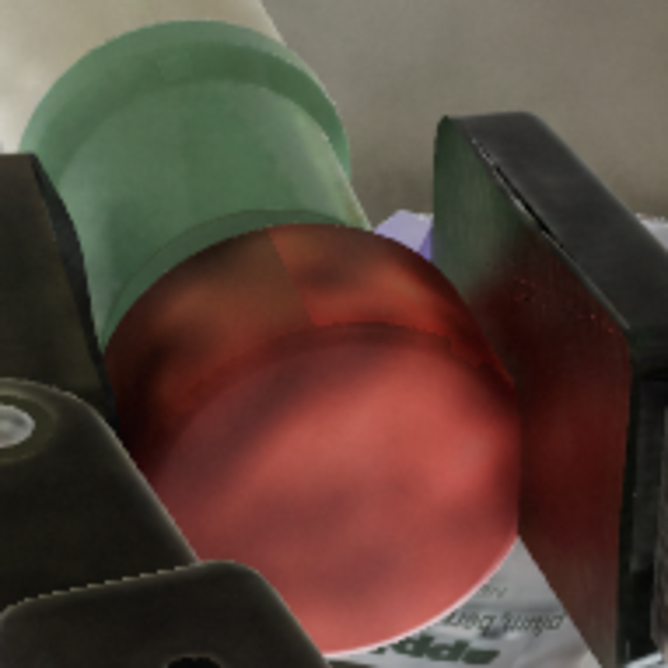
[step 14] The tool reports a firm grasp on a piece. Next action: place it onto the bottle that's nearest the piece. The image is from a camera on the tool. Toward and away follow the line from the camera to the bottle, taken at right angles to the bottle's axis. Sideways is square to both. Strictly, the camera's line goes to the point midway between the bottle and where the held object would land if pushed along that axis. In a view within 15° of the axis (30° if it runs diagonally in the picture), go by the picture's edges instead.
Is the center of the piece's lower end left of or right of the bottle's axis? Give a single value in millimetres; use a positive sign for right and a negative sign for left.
+0.6

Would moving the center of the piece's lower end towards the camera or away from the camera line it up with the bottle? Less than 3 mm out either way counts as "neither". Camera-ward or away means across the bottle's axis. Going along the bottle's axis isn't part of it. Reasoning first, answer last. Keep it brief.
Leading end at (285, 390), bottle at (252, 338)
Gap along the axis ≈ 4.2 mm
Pushed straight on, it lands at (269, 354)
Its miss has a component of 21.7 px away from the camera
Scale that way ≈ 11.55 px/mm
Offset = 21.7 / 11.55 = 1.9 mm
Answer: neither

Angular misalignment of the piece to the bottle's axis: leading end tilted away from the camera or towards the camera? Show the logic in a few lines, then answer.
If it were straight, the piece would be seen about 40° from end-on
It's seen about 35° from end-on
Its back end leans 40 - 35 = 5° towards the camera, so its leading end points away from the camera
Answer: Away
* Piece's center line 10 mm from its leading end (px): (324, 473)
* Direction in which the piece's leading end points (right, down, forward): [-0.09, -0.47, 0.88]
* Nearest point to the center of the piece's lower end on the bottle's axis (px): (268, 374)
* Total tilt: 5°
